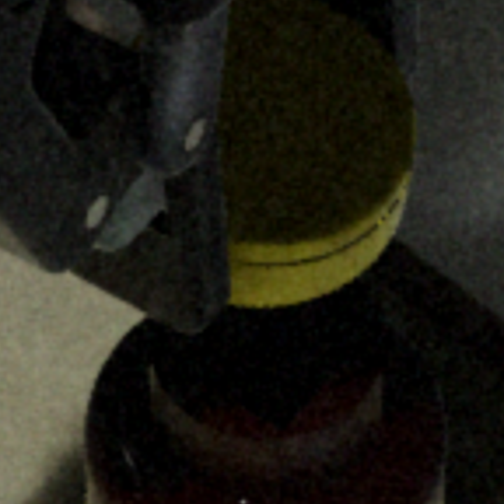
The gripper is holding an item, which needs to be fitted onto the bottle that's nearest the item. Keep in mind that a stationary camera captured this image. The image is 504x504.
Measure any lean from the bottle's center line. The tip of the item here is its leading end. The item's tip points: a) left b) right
a
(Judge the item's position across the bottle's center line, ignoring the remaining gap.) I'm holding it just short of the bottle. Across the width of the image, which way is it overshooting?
To the left.
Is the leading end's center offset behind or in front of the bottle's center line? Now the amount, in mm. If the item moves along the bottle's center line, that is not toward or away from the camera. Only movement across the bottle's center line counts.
Behind, 3 mm
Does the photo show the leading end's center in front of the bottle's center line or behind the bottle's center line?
Behind
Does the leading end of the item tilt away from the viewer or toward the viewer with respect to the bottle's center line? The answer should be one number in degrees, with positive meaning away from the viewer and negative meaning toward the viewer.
6
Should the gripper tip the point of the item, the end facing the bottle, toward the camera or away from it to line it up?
Toward the camera
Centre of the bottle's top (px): (267,341)
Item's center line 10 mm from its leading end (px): (259,131)
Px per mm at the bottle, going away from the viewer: 6.0
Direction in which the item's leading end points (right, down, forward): [-0.15, 0.52, 0.84]
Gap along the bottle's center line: 33 mm
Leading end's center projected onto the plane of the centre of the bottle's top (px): (250,322)
